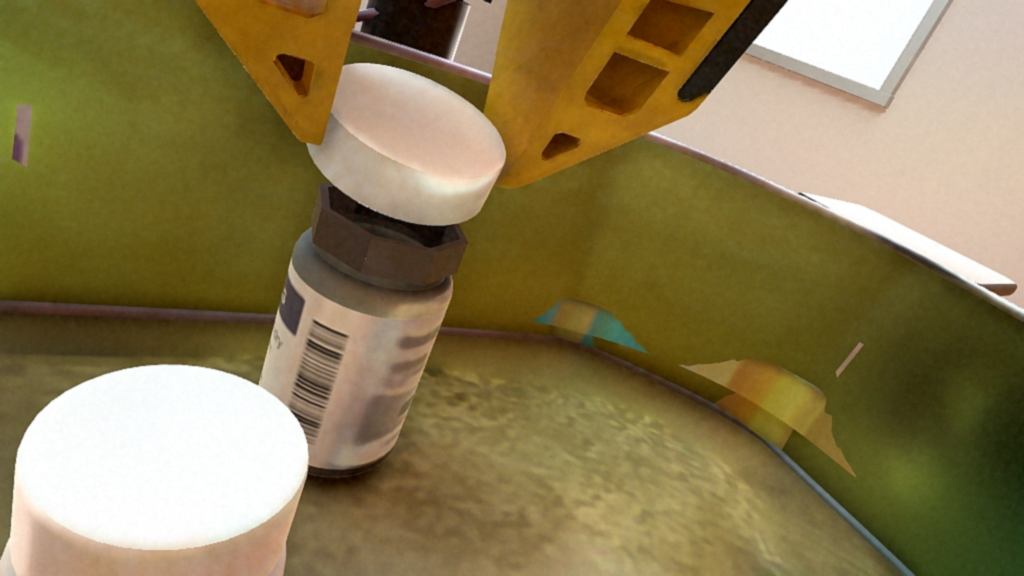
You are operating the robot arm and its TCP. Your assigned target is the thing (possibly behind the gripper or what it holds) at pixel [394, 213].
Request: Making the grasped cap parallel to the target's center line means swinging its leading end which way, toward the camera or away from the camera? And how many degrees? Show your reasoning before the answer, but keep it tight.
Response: If it were straight, the grasped cap would be seen about 73° from end-on
It's seen about 59° from end-on
Its rear end leans 73 - 59 = 14° toward the camera, so its leading end points away from the camera
Answer: 14 degrees toward
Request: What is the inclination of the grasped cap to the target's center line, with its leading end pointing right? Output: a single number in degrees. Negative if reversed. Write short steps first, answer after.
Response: Leading end at (399, 166)
10 mm back along its center line: (418, 119)
If it were straight, that would be at (416, 113)
The difference has a component of 3.9 px right
At about 5.94 px/mm, that's 3.9 / 5.94 = 0.7 mm
Its rear end leans asin(0.7 / 10) = 4° that way, so its leading end points left
Answer: -4
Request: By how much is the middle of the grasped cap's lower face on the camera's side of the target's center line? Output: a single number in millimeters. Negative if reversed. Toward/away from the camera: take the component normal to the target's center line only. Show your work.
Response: Leading end at (399, 166), target at (394, 213)
Gap along the axis ≈ 6.9 mm
Pushed straight on, it lands at (388, 200)
Its miss has a component of 10.5 px away from the camera
Scale that way ≈ 1.93 px/mm
Offset = 10.5 / 1.93 = 5.4 mm
Answer: -5.4
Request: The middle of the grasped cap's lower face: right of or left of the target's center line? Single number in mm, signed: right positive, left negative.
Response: -1.7
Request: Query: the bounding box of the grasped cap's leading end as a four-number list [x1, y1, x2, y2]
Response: [305, 111, 483, 227]
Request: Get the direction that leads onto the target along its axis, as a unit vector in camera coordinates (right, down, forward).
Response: [-0.36, 0.84, 0.40]
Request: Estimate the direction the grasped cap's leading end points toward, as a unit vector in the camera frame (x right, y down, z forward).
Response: [-0.43, 0.69, 0.58]
